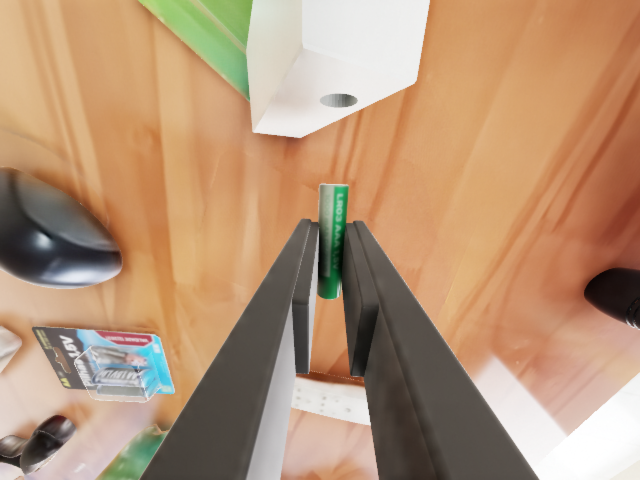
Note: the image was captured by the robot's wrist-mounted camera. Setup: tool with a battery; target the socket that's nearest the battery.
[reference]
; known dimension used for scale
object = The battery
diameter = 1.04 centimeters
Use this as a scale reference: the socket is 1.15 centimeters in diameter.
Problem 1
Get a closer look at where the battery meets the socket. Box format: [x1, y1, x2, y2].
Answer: [230, 60, 520, 350]
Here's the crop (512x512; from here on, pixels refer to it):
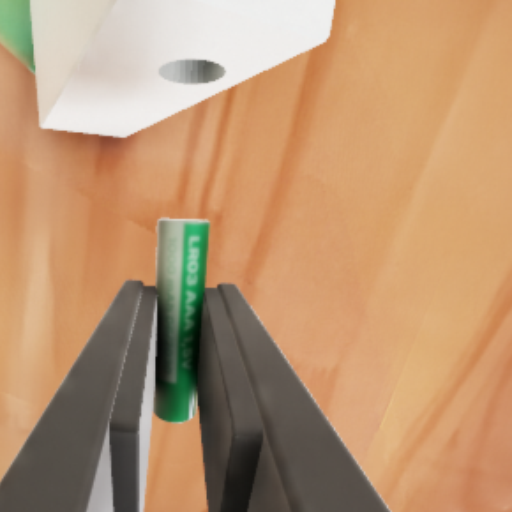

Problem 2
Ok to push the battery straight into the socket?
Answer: Yes. It's lined up and straight, so guide it straight in.
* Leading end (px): (183, 219)
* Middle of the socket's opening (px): (191, 72)
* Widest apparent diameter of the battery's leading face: 53 px
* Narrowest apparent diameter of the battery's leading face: 1 px
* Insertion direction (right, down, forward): [0.03, -0.94, -0.33]
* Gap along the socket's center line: 24 mm
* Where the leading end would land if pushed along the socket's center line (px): (191, 71)
